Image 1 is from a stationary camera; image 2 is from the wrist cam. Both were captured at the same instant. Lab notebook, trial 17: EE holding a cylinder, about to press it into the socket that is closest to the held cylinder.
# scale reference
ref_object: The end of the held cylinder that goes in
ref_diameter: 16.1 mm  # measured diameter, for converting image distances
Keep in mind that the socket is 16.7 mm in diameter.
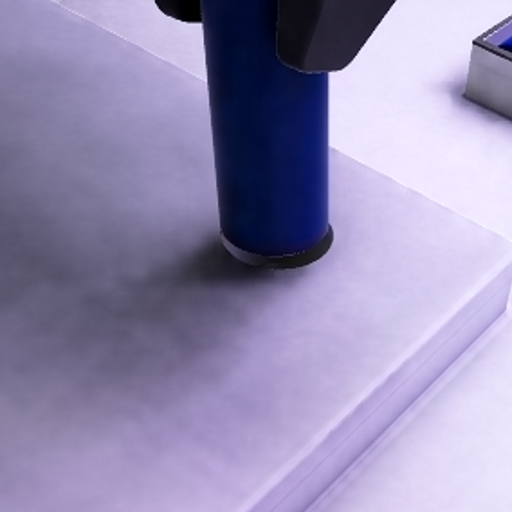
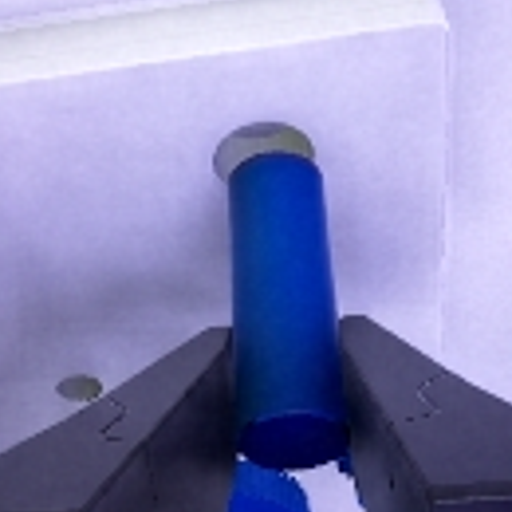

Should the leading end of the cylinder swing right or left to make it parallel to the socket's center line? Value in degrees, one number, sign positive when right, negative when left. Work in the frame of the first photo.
-3

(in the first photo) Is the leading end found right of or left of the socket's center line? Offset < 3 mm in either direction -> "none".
none

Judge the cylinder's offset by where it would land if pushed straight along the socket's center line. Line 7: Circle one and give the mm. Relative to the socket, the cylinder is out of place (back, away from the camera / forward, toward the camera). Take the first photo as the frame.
Forward, toward the camera, 2.6 mm

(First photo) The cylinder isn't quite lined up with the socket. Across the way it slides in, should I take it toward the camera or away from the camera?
away

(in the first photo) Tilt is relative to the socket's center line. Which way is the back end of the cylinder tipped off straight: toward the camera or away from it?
The back end is tipped away from the camera.

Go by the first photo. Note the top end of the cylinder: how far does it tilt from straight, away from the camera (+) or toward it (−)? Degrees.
2°
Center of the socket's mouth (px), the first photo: (277, 232)
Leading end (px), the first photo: (275, 225)
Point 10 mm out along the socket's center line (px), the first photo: (278, 180)
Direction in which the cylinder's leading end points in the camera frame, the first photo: [-0.11, 0.72, 0.69]
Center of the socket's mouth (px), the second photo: (263, 159)
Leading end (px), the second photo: (275, 183)
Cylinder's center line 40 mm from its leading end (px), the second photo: (289, 385)
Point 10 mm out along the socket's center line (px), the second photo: (269, 203)
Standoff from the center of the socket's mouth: 3.6 mm
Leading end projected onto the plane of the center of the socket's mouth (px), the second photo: (273, 167)
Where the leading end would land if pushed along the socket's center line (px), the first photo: (274, 243)
